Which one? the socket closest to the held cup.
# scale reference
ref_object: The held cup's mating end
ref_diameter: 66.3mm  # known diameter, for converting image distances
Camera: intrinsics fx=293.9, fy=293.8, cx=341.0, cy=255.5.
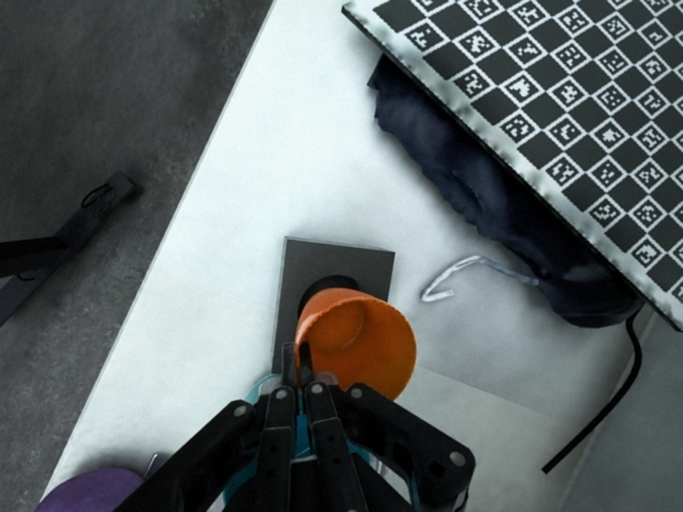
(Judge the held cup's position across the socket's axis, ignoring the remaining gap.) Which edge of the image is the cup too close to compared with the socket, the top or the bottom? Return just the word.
bottom

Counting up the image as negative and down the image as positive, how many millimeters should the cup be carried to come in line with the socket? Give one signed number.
-2 mm
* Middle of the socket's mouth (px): (335, 312)
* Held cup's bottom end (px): (331, 316)
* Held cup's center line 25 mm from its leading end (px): (338, 327)
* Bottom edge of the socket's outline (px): (335, 348)
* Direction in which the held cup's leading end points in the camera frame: [-0.24, -0.14, 0.96]
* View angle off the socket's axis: 23 deg
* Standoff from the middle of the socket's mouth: 6 mm
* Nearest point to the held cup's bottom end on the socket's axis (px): (337, 314)
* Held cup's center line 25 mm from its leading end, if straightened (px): (338, 327)
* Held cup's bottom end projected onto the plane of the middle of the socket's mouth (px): (330, 314)
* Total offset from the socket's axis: 5 mm
